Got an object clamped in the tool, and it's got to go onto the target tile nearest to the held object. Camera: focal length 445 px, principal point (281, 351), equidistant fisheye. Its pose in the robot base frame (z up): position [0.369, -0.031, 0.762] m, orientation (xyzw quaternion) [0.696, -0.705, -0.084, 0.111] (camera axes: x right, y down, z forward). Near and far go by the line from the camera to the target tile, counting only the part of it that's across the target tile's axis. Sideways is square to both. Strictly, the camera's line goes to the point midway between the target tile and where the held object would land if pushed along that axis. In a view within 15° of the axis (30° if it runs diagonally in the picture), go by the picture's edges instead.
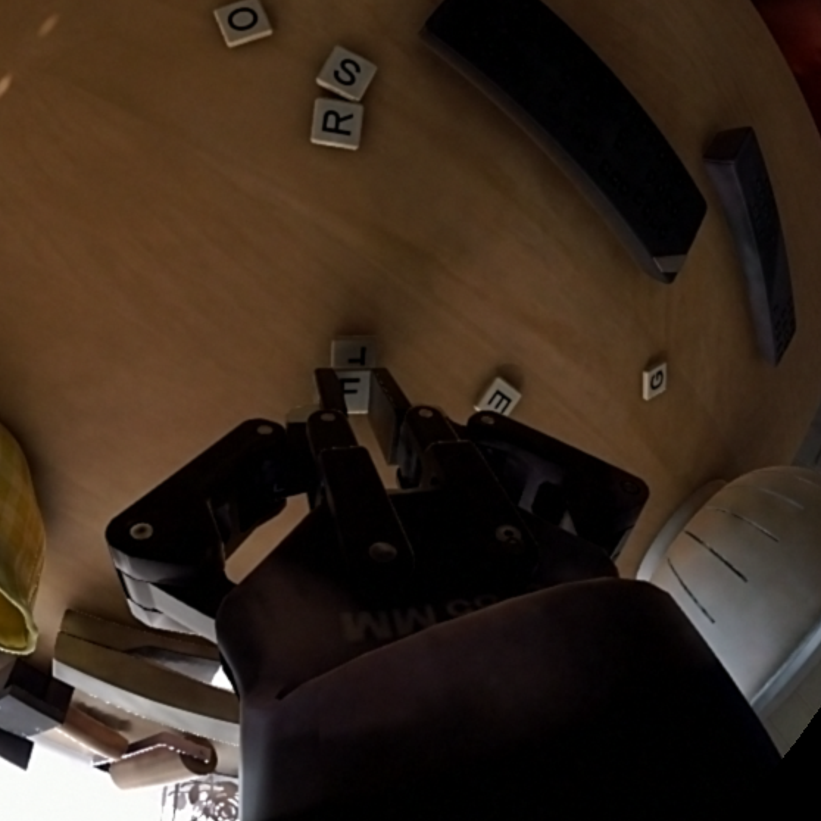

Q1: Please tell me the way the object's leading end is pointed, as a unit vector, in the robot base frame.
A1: [0.01, 0.00, -1.00]
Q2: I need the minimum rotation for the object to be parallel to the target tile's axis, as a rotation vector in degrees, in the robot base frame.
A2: [0, 0, 0]
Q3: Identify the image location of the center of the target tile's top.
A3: (355, 360)
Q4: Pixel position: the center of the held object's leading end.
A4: (347, 388)
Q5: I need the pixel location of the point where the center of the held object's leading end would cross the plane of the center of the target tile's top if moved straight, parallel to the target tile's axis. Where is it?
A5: (344, 382)
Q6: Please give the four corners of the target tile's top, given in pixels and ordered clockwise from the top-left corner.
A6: (332, 337), (379, 337), (376, 381), (331, 383)
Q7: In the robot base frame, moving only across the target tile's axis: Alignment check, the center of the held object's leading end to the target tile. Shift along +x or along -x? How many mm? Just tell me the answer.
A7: +x, 9.3 mm
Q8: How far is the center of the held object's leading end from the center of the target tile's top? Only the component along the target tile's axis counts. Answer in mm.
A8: 7.0 mm
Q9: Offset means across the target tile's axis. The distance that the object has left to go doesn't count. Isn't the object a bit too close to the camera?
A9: No
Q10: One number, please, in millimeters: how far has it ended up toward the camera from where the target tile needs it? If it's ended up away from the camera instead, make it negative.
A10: -5.9 mm
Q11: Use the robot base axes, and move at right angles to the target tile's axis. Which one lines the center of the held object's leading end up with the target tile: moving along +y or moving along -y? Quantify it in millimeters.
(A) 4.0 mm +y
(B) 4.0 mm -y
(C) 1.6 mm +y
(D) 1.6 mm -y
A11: B
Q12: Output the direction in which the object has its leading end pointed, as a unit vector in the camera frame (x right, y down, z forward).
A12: [-0.04, -0.28, 0.96]
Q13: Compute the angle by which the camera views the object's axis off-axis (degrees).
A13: 23.5°
